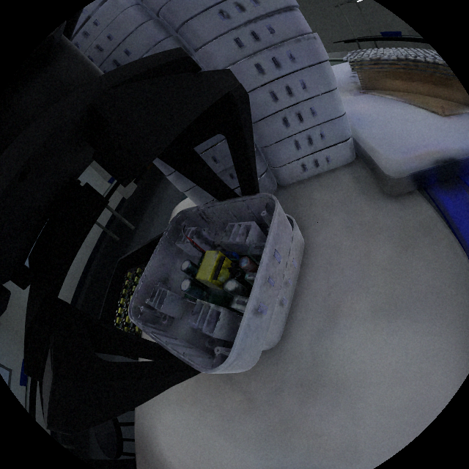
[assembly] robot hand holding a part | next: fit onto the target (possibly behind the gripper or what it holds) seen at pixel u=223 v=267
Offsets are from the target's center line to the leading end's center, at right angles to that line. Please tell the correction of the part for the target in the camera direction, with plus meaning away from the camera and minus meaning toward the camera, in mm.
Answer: +8.8 mm

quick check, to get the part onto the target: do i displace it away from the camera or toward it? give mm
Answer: away from the camera, 8.8 mm

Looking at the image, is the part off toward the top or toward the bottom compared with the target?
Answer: It's off toward the bottom of the image.

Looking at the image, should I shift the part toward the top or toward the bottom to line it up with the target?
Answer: Shift it toward the top of the image.

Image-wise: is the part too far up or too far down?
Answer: Too far down
